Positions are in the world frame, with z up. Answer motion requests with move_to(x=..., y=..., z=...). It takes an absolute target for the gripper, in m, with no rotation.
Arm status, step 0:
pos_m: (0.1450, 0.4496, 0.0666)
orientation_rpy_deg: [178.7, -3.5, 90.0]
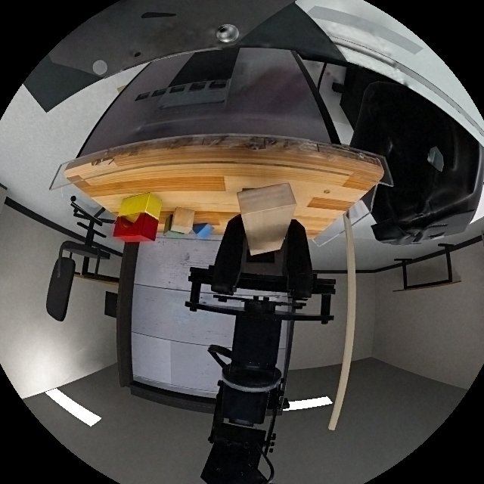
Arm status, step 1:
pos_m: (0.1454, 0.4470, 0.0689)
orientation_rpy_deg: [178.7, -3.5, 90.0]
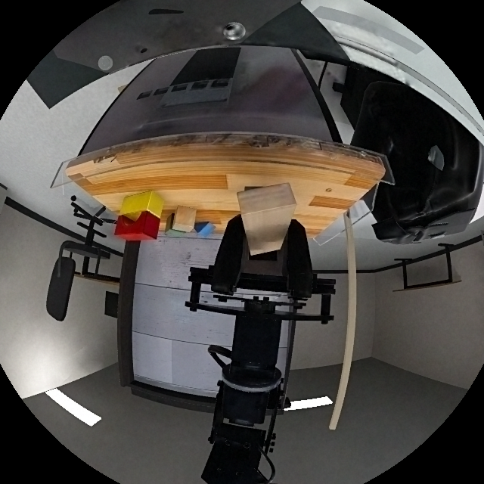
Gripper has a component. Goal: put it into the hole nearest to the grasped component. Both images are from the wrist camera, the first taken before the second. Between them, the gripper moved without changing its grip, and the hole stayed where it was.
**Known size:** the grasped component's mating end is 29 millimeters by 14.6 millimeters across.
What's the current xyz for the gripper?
(0.1454, 0.4470, 0.0689)

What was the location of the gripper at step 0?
(0.1450, 0.4496, 0.0666)
